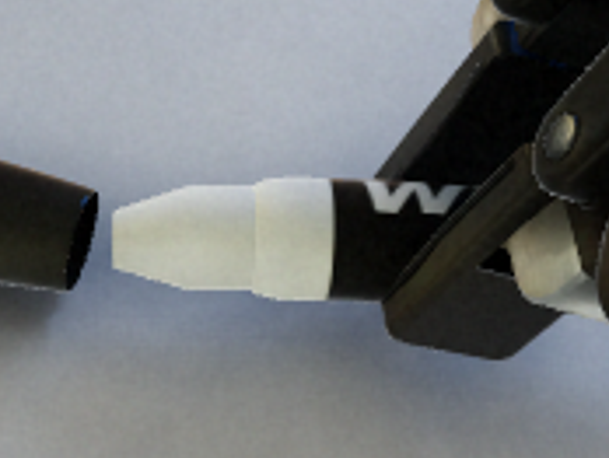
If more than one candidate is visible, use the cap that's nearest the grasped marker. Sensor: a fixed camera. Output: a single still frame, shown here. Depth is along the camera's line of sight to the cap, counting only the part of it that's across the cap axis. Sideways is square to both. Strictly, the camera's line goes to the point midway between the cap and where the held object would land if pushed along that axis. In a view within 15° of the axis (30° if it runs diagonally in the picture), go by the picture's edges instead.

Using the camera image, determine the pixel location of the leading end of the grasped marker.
(114, 239)
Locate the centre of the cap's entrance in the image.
(80, 241)
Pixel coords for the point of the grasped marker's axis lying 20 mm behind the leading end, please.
(262, 238)
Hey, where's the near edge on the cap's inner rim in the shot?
(70, 238)
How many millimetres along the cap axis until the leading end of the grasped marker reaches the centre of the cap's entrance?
5.3 mm
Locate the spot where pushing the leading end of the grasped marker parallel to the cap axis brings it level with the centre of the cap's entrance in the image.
(77, 230)
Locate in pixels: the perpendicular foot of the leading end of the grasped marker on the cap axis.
(116, 249)
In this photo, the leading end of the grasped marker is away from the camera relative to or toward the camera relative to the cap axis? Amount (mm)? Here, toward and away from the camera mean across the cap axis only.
Unclear from this view: somewhere between 6.0 mm toward and 6.0 mm away. A closer look or another angle would help.
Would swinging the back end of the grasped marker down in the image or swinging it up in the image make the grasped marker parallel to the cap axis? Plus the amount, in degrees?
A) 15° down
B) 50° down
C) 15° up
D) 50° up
A
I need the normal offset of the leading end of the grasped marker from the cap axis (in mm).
4.1
